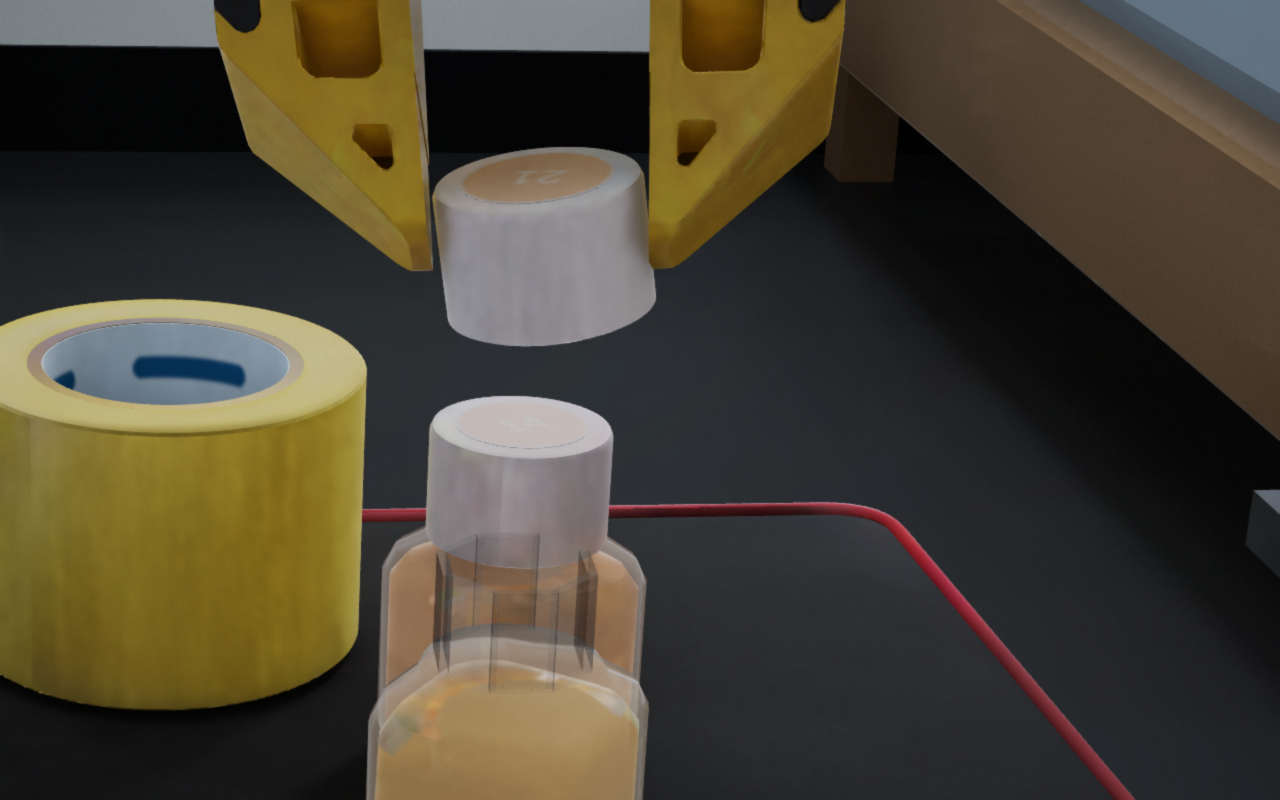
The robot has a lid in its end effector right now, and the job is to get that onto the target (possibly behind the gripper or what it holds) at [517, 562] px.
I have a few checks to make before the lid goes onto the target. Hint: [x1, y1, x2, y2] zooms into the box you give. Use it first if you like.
[280, 100, 840, 660]
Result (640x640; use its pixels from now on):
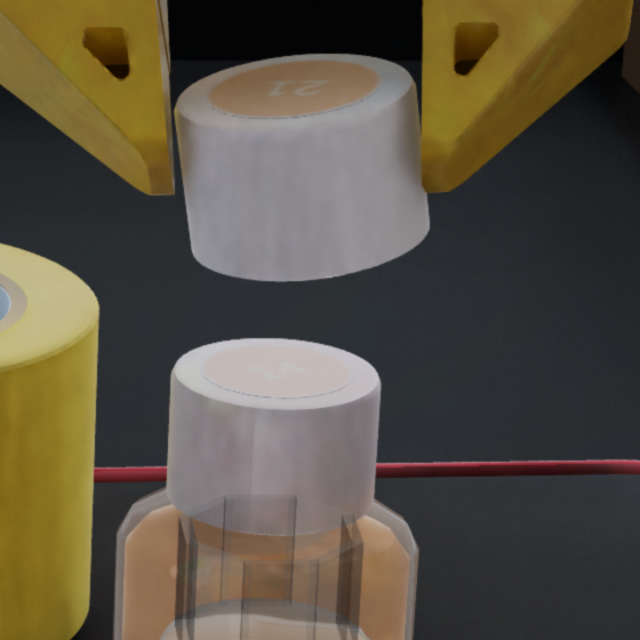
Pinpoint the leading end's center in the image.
[311, 238]
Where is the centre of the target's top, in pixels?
[271, 528]
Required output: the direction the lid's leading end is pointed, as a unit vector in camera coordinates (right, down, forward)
[0.09, 0.92, 0.38]
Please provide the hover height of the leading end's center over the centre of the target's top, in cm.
3.64 cm
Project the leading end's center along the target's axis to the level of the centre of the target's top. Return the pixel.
[295, 521]
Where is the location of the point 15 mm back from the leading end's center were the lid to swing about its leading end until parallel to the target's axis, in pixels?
[317, 116]
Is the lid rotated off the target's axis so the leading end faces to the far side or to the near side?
Far side
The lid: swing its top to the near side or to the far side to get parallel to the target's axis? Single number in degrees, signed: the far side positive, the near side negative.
3
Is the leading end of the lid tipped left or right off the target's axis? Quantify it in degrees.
Right, 9°
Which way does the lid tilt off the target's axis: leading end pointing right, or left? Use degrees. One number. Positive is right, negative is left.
9
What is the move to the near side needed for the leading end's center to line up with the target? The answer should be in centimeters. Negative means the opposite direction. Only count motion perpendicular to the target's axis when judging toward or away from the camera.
0.25
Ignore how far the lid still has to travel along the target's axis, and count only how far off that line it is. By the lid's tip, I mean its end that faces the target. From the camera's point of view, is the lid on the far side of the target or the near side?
The far side
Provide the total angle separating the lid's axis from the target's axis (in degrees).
9°
